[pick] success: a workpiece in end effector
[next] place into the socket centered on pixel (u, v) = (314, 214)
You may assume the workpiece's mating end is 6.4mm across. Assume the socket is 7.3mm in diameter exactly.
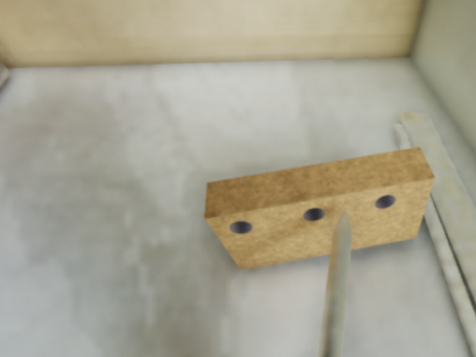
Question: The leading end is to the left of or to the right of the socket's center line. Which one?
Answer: right

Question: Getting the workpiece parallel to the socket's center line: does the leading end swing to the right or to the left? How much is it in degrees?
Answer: 16° left

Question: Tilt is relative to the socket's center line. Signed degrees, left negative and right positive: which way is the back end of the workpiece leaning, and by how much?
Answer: -16°

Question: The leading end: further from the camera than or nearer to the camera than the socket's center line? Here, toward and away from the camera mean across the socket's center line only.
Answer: nearer

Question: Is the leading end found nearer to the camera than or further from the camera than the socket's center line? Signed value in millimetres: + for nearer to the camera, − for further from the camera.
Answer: 5.9

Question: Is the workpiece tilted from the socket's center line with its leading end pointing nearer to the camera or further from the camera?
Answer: further

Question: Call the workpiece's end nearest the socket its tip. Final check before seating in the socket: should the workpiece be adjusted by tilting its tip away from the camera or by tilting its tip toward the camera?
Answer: It should be adjusted by tilting its tip 3° toward the camera.

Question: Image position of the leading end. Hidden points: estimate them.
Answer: (344, 213)

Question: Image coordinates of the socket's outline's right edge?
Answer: (323, 212)

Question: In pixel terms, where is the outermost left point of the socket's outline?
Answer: (304, 216)

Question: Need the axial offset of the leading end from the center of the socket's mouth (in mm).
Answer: 6.8

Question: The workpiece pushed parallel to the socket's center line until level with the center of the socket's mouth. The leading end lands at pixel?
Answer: (341, 198)
